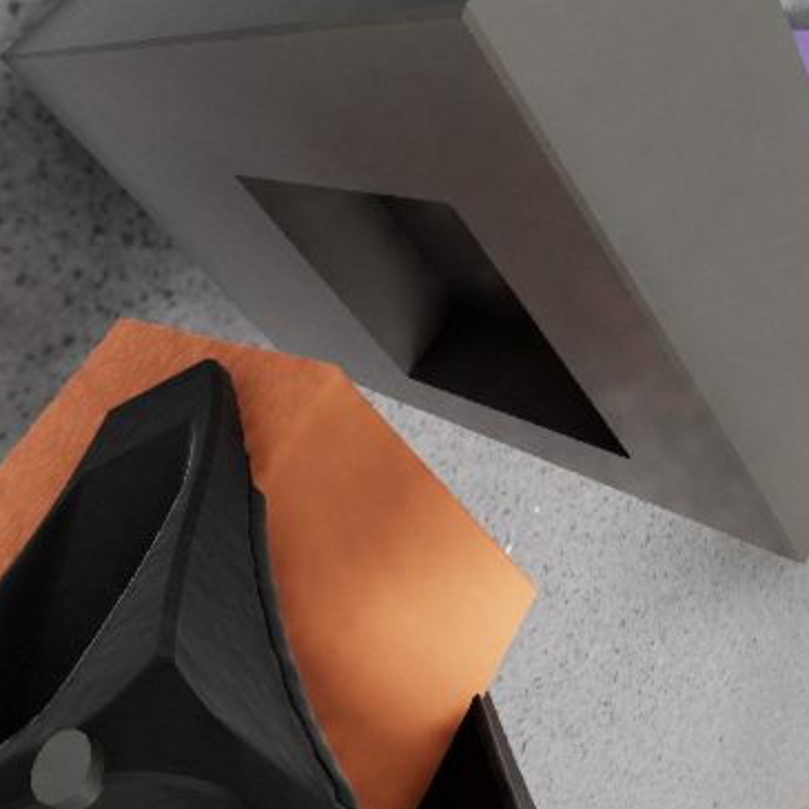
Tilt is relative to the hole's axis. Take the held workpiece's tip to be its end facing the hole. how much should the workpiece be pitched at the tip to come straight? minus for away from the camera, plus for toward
+4.8°
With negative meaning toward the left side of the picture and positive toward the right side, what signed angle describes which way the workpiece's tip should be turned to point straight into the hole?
+3.9°
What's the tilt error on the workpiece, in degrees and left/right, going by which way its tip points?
3.9° left
